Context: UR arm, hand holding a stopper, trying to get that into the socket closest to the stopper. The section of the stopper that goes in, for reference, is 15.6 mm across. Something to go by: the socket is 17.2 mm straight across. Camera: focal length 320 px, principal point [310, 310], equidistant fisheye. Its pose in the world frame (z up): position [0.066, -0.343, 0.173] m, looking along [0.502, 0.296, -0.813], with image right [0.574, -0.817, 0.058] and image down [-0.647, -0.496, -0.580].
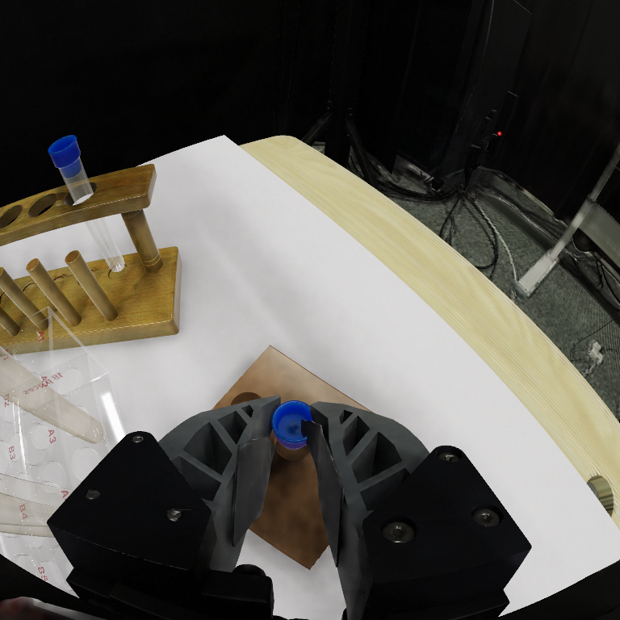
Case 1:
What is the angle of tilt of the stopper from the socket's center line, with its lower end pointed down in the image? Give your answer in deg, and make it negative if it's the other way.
4.6
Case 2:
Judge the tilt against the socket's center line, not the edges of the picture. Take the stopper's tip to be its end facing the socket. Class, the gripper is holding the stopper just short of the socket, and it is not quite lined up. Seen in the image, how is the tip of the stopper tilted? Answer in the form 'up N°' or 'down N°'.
down 4.6°
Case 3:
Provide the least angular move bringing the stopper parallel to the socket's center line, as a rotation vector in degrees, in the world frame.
[2, -4, 0]
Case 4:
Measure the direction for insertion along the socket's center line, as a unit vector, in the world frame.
[0.00, 0.00, -1.00]
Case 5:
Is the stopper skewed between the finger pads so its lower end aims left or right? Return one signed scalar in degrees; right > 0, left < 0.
-1.5
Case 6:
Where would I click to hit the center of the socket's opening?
[293, 442]
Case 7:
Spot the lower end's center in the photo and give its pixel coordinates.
[293, 437]
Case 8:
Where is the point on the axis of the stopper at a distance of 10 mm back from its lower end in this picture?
[294, 429]
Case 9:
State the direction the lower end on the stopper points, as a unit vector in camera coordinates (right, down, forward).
[-0.07, 0.64, 0.76]
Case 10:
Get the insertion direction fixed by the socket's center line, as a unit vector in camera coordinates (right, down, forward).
[-0.06, 0.58, 0.81]
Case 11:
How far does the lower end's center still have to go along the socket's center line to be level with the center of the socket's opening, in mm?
Unclear when looking along the axis: roughly 13 to 29 mm. A side view would help.
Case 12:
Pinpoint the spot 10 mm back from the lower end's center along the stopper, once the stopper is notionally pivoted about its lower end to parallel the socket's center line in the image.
[293, 431]
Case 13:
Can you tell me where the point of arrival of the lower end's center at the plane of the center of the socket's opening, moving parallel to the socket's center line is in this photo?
[293, 444]
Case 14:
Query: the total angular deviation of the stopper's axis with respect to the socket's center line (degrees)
4.6
